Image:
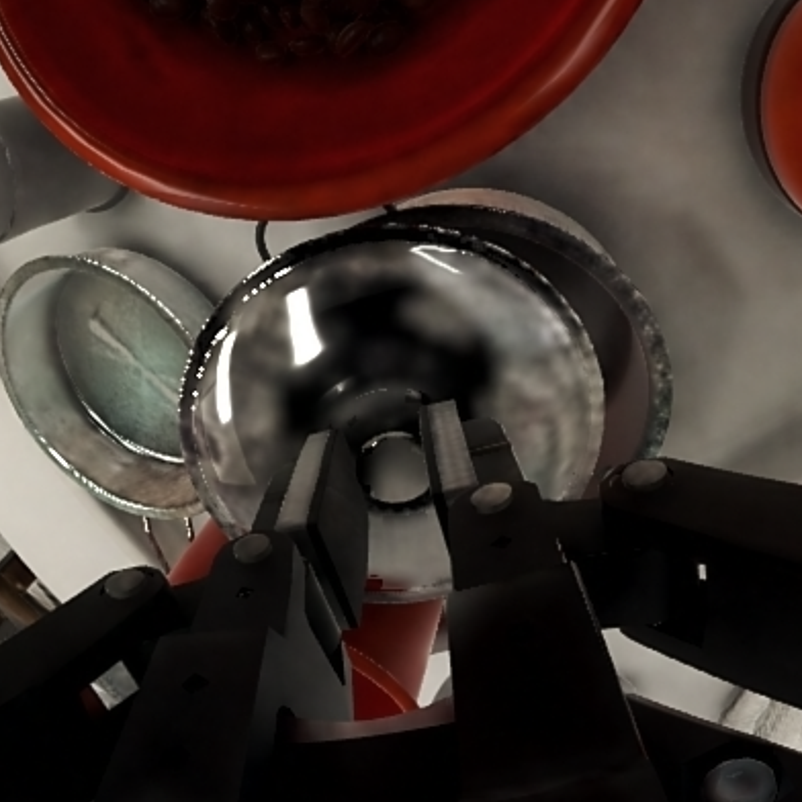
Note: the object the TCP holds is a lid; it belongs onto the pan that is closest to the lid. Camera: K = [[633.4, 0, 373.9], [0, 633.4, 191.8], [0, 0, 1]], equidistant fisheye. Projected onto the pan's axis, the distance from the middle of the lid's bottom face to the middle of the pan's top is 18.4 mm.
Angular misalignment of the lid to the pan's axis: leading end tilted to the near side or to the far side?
Far side
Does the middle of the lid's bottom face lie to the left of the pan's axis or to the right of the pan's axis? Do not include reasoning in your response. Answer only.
Left
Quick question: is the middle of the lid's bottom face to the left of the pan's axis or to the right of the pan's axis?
Left
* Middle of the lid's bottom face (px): [393, 439]
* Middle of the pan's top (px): [457, 410]
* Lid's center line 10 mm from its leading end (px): [395, 462]
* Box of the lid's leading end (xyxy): [178, 223, 602, 601]
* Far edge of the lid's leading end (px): [350, 598]
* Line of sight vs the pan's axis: 35 degrees
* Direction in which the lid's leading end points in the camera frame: [-0.01, -0.08, 1.00]
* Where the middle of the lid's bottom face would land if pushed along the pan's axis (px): [411, 393]
